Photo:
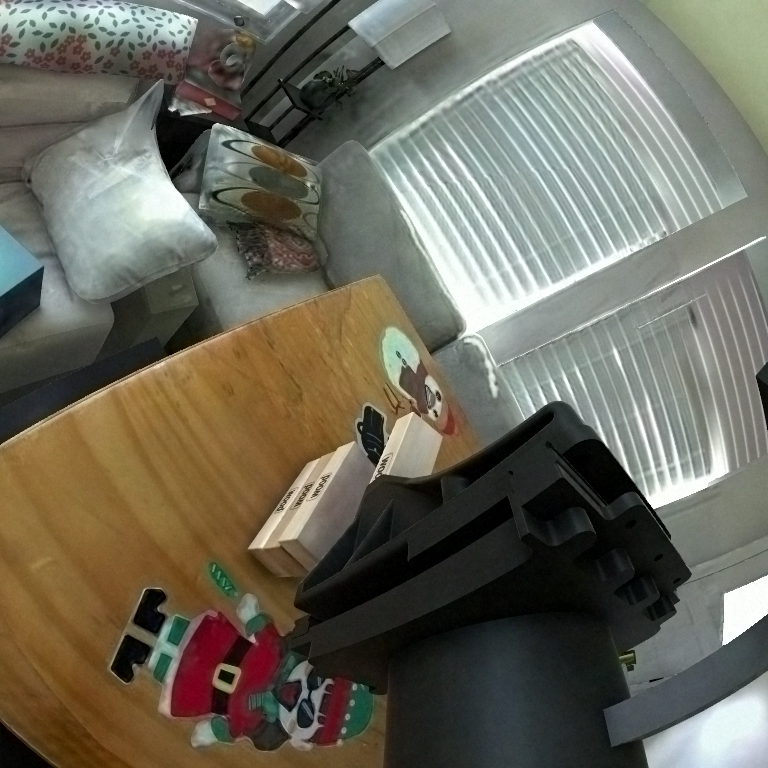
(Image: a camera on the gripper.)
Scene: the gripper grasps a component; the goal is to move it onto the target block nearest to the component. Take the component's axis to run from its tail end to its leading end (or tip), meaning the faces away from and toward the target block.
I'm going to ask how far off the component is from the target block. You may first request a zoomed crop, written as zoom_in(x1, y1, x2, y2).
zoom_in(230, 390, 480, 640)
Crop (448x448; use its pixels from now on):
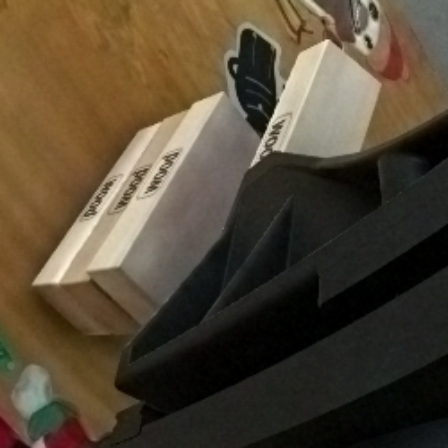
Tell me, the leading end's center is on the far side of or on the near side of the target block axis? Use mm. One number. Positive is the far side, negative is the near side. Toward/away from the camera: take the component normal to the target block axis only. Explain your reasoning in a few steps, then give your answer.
Leading end at [287, 172], target block at [202, 197]
Gap along the axis ≈ 20.8 mm
Pushed straight on, it lands at [234, 188]
Its miss has a component of 33.5 px to the far side
Scale that way ≈ 2.19 px/mm
Offset = 33.5 / 2.19 = 15.3 mm
Final answer: 15.3
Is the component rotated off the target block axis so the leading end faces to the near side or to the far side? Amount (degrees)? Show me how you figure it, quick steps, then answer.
Leading end at [287, 172]
10 mm back along its center line: [309, 166]
If it were straight, that would be at [315, 164]
The difference has a component of 5.2 px to the near side
At about 1.94 px/mm, that's 5.2 / 1.94 = 2.7 mm
Its tail end leans asin(2.7 / 10) = 16° that way, so its leading end points to the far side
Final answer: 16° to the far side
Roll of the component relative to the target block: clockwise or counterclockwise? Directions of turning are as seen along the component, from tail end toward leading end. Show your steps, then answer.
Across its leading end, its midline runs from [256, 149] to [317, 193]
Matched to the target block, that would run from [259, 144] to [315, 199]
So it's rolled about 10° counterclockwise
Final answer: Counterclockwise
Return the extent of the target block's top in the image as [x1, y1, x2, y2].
[115, 88, 267, 326]
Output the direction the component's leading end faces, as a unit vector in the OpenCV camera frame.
[-0.60, 0.38, 0.71]
